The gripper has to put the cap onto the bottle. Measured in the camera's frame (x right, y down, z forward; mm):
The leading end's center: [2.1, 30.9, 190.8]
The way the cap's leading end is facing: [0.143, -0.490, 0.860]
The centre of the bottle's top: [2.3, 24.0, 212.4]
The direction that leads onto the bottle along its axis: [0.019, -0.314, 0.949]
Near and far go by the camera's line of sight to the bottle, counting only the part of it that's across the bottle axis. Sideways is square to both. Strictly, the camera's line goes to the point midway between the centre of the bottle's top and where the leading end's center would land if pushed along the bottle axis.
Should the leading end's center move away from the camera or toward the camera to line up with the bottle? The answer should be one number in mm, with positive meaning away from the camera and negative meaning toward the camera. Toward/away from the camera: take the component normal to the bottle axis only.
0.3
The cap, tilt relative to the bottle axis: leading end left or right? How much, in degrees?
right, 7°
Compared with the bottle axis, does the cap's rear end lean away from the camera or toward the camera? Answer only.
away
